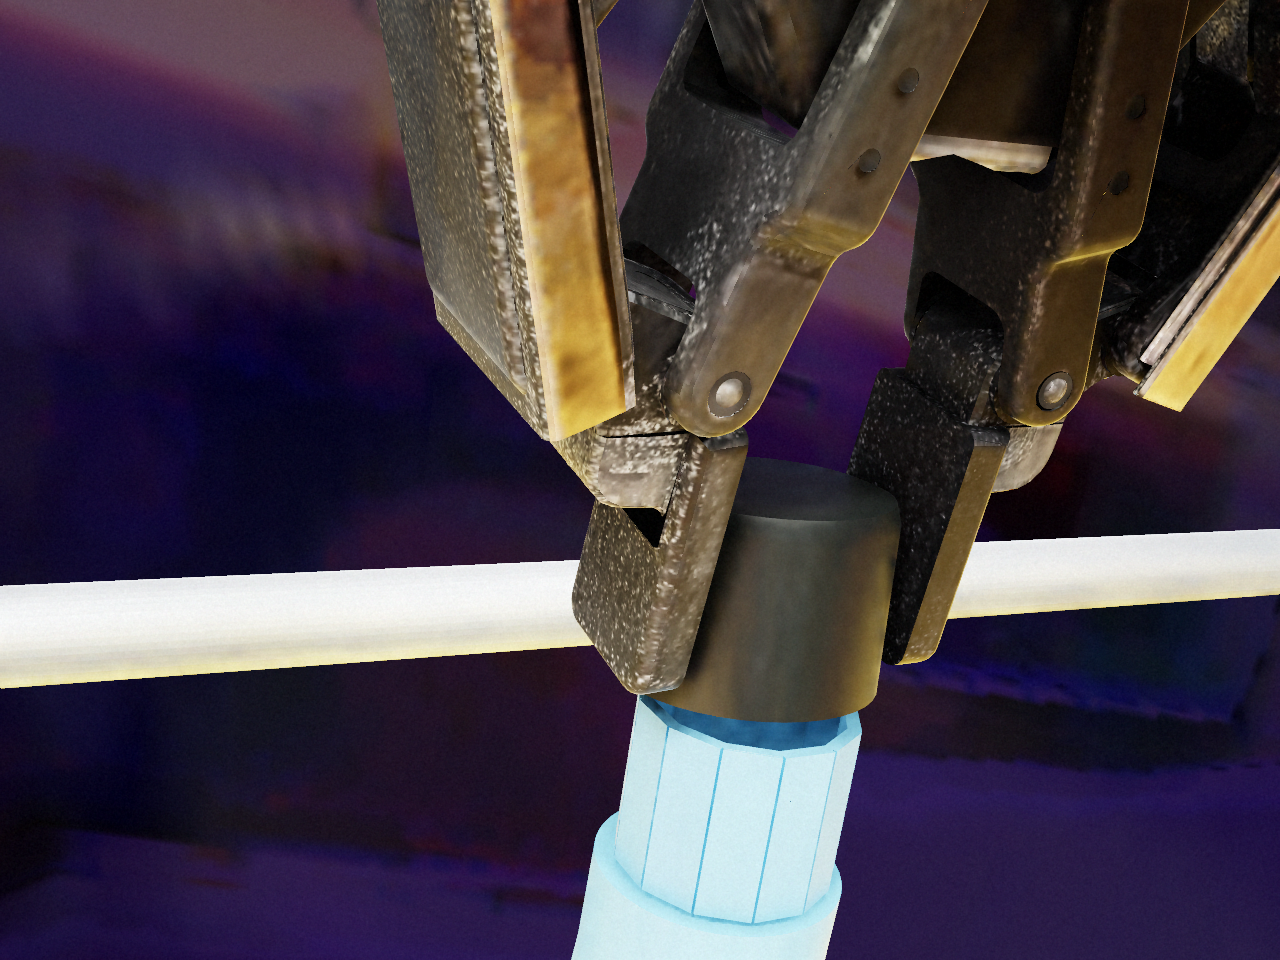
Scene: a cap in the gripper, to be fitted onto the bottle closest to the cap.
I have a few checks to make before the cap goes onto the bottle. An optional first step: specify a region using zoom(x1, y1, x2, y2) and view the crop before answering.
zoom(450, 390, 900, 840)
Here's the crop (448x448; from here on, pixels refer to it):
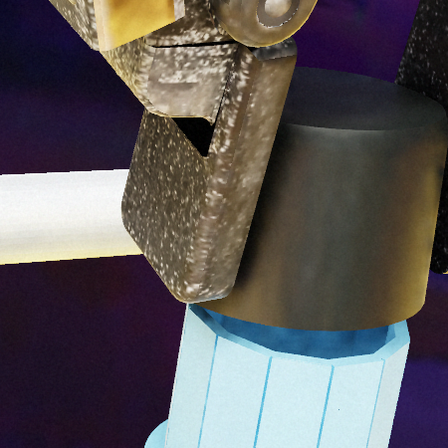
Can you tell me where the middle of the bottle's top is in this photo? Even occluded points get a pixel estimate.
[298, 310]
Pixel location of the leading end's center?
[292, 281]
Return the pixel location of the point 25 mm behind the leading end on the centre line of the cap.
[310, 109]
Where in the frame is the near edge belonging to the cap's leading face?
[282, 328]
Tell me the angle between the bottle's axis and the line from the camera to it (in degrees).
65°
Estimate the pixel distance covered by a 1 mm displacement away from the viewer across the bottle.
3.0
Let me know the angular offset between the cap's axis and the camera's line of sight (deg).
71°
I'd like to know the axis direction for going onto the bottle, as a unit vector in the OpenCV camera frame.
[-0.15, 0.94, 0.30]
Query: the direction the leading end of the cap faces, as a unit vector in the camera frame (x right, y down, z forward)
[-0.09, 0.97, 0.22]
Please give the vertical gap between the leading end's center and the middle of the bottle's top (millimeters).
3.7 mm
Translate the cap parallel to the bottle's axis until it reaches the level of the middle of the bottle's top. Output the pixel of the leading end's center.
[287, 305]
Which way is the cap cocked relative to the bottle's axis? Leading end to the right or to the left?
Right
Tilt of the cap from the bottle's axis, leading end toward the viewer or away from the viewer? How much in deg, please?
Toward, 5°
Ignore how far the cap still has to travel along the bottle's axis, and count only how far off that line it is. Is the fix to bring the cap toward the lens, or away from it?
Toward the lens, 0.9 mm.
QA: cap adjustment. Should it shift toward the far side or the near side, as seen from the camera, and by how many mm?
Near side, 0.9 mm
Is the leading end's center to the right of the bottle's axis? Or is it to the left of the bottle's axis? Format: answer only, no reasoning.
Left
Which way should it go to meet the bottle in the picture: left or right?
Right
